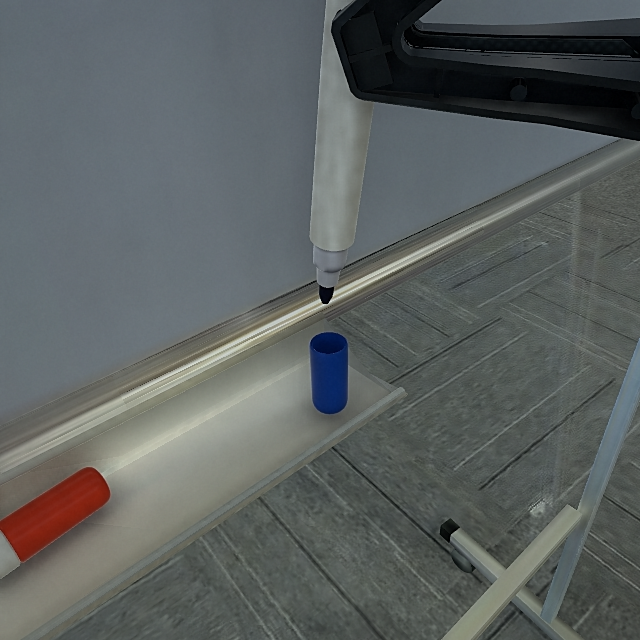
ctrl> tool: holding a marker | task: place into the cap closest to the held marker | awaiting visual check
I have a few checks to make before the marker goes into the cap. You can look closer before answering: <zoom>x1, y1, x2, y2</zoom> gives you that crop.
<zoom>240, 160, 480, 400</zoom>
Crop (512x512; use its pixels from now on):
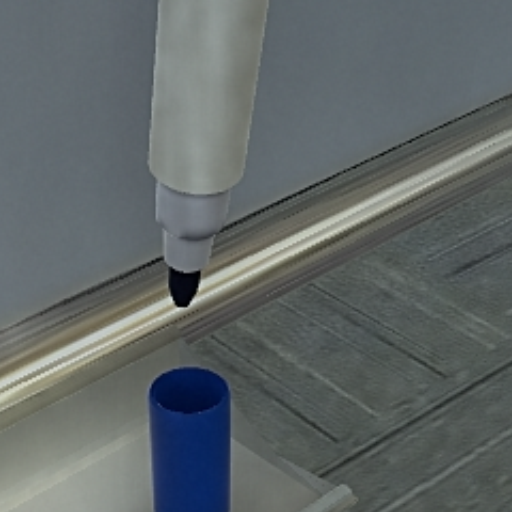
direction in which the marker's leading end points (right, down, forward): [-0.08, 0.75, 0.66]
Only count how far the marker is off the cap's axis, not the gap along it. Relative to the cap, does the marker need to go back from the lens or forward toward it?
Forward toward the lens, 1.7 mm.
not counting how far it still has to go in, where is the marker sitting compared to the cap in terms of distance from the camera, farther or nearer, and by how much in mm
farther, 1.7 mm
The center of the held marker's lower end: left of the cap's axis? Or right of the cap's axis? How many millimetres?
left, 0.9 mm
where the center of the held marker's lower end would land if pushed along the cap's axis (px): (182, 382)
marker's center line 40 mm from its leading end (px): (213, 4)
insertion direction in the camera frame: [0.01, 0.82, 0.58]
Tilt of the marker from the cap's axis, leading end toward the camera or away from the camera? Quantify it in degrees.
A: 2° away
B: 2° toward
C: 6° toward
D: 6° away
D
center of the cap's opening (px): (188, 390)
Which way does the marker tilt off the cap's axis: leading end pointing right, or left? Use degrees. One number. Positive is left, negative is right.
+5
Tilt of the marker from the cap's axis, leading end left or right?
left
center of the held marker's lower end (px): (181, 305)
